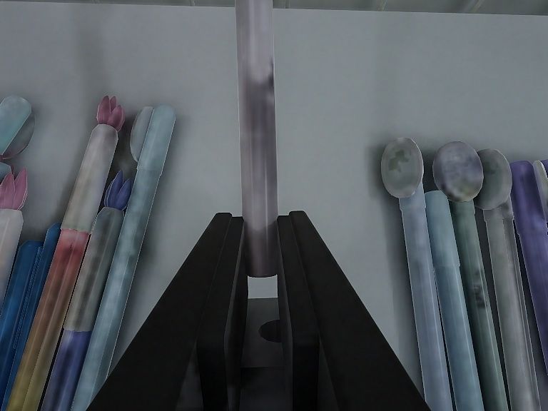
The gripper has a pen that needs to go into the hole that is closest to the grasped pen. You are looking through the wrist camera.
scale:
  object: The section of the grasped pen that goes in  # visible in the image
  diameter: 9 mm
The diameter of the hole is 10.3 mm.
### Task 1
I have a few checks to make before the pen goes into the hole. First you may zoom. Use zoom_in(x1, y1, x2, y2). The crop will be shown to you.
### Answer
zoom_in(110, 130, 380, 400)
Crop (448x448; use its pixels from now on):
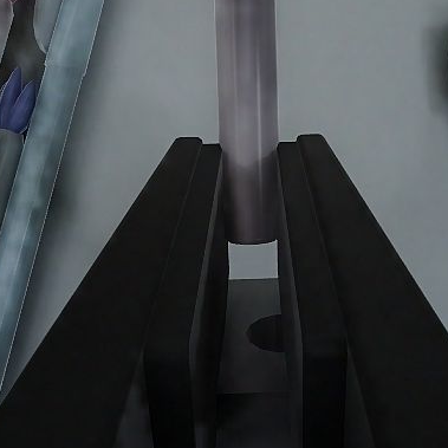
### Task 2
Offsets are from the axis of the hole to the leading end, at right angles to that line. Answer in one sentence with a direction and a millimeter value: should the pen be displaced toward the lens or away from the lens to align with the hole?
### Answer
It should be displaced 7.3 mm toward the lens.
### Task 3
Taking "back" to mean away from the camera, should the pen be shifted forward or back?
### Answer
forward
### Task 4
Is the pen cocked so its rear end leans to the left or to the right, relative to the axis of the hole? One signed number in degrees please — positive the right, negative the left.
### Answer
0
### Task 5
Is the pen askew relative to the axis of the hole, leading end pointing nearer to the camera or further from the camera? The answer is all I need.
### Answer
nearer
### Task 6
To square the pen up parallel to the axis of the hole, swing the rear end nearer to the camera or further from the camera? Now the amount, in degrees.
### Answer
nearer, 6 degrees
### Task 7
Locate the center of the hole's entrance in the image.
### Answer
[284, 331]
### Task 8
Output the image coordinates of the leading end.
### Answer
[252, 239]
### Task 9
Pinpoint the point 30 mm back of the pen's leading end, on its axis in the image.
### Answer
[246, 35]
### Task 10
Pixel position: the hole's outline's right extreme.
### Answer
[323, 330]
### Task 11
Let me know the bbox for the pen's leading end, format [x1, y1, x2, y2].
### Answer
[222, 233, 282, 246]
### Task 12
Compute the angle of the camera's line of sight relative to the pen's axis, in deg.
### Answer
79 degrees
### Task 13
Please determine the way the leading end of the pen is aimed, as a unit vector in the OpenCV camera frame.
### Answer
[0.03, 1.00, -0.04]
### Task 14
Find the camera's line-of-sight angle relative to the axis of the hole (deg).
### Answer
63 degrees
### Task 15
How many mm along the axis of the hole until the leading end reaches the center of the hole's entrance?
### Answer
10.3 mm
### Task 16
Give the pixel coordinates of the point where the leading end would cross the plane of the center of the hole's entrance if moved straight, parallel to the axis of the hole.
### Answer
[254, 308]
